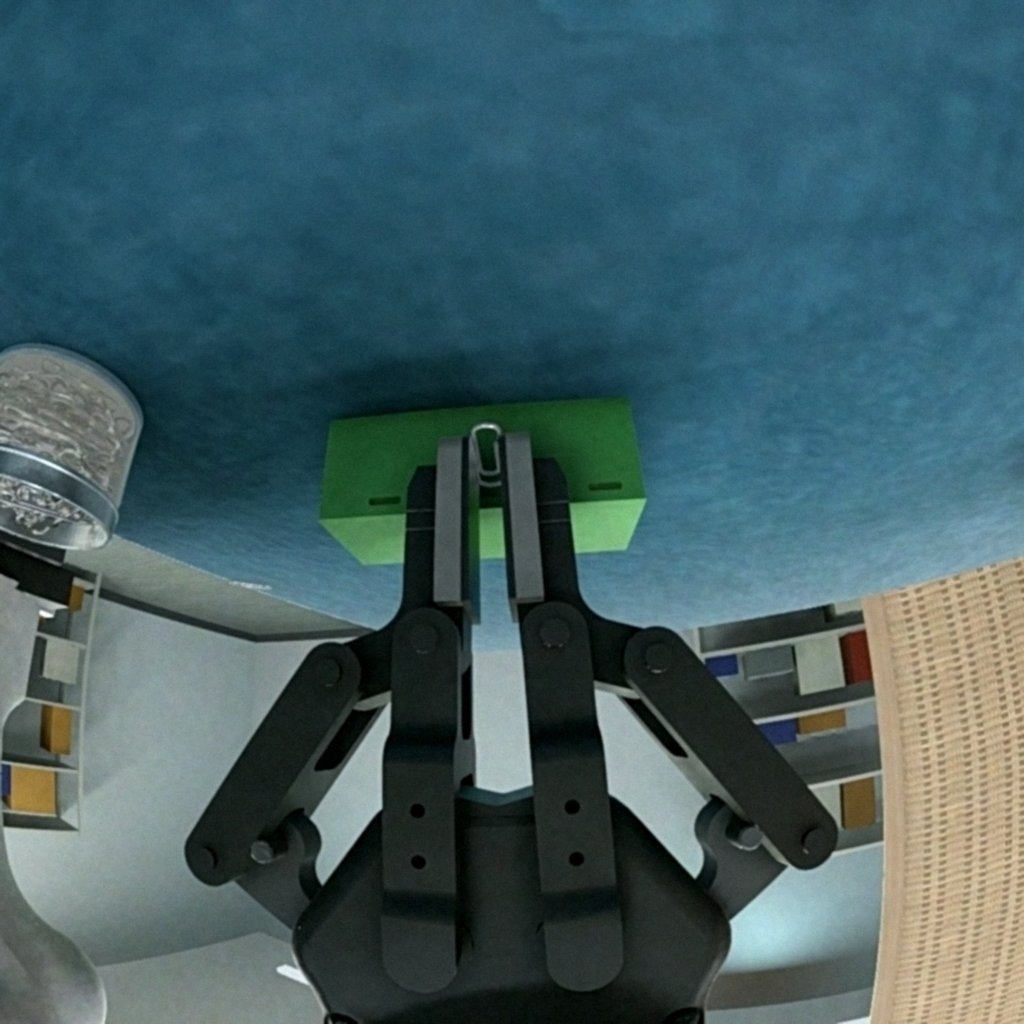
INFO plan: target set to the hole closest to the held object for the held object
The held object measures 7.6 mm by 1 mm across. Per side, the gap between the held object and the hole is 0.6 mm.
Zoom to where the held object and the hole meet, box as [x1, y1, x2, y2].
[440, 430, 540, 530]
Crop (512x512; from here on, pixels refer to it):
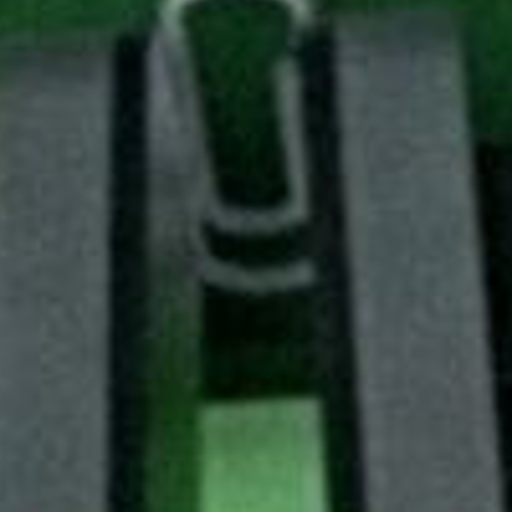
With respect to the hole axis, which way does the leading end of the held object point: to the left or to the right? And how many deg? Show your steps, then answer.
Leading end at (268, 283)
20 mm back along its center line: (235, 80)
If it were straight, that would be at (224, 81)
The difference has a component of 10.4 px to the right
At about 23.05 px/mm, that's 10.4 / 23.05 = 0.5 mm
Its tail end leans asin(0.5 / 20) = 1° that way, so its leading end points to the left
Final answer: 1° left
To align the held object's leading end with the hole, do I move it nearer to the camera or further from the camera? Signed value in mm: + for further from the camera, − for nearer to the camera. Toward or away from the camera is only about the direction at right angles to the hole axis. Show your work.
Leading end at (268, 283), hole at (273, 324)
Gap along the axis ≈ 0.2 mm
Pushed straight in, it lands at (269, 285)
Its miss has a component of 39.3 px further from the camera
Scale that way ≈ 17.96 px/mm
Offset = 39.3 / 17.96 = 2.2 mm
Final answer: -2.2
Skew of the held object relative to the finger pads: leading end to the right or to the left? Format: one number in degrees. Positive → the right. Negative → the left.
0
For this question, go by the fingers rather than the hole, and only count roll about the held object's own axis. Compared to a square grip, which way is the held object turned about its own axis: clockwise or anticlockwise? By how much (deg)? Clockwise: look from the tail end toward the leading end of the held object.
0°
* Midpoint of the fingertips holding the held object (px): (246, 268)
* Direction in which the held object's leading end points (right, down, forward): [0.04, 0.40, 0.92]
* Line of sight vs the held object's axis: 27°
